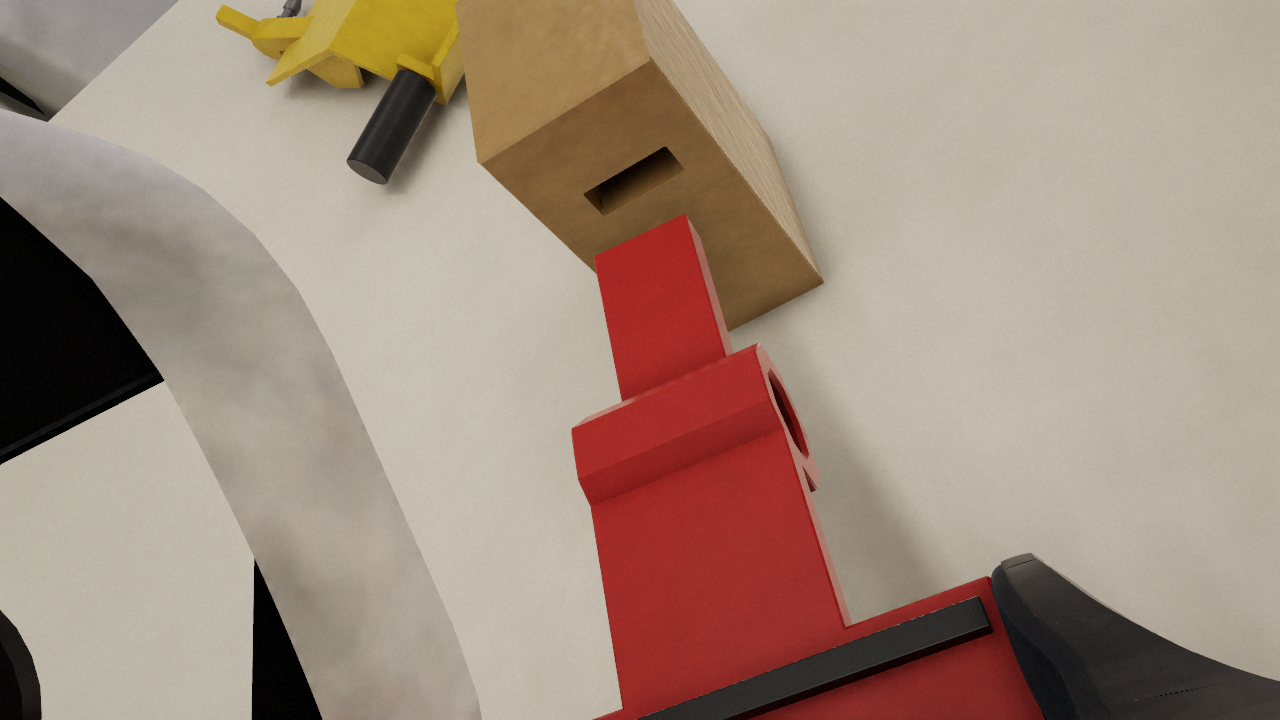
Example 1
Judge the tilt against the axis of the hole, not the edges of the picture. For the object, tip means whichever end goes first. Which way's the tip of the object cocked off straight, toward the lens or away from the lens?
Away
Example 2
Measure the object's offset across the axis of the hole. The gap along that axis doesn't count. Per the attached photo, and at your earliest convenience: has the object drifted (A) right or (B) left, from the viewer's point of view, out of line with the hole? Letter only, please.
B
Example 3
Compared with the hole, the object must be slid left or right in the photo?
Right
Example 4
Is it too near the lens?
Yes
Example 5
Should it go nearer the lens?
No
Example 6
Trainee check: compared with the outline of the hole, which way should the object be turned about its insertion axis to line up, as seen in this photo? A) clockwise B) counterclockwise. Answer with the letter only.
B
